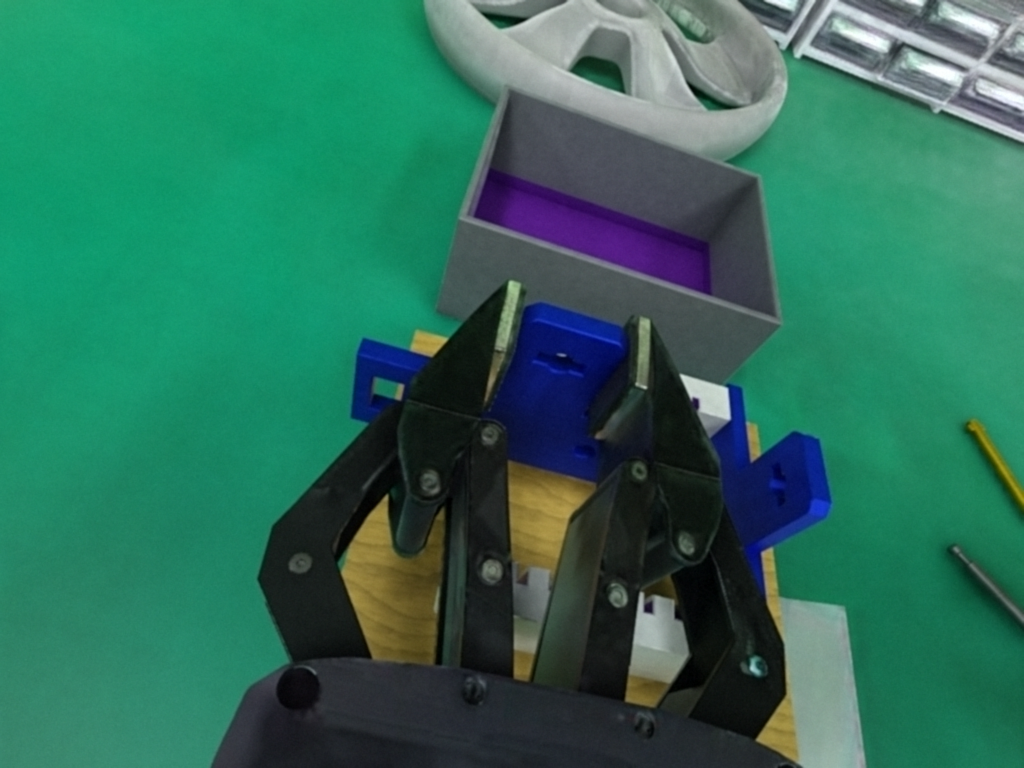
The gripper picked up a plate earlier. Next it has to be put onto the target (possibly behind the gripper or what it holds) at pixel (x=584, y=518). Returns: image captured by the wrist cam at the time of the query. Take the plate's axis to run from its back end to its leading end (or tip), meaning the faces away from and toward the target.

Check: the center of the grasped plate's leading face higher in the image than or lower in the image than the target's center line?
higher
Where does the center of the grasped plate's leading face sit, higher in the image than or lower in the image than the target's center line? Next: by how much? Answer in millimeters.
higher, 10.6 mm
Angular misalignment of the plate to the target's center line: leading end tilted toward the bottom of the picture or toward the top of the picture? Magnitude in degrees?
0 degrees
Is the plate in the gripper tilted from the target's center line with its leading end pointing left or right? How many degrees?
0 degrees
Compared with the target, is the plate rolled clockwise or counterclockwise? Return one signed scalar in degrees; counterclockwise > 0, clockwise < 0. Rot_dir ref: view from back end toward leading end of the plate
0
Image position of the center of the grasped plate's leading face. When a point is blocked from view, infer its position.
[506, 451]
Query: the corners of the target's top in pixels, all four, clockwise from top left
[415, 328], [757, 423], [801, 763], [310, 666]
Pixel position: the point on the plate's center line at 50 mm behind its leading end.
[557, 362]
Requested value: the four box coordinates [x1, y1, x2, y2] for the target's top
[310, 328, 801, 763]
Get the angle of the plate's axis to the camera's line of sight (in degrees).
31 degrees
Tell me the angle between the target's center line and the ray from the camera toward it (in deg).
31 degrees
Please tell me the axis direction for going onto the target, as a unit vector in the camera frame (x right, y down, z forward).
[-0.26, 0.54, 0.80]
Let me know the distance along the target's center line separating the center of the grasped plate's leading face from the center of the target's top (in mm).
21.7 mm
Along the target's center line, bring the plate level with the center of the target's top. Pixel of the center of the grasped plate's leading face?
[491, 479]
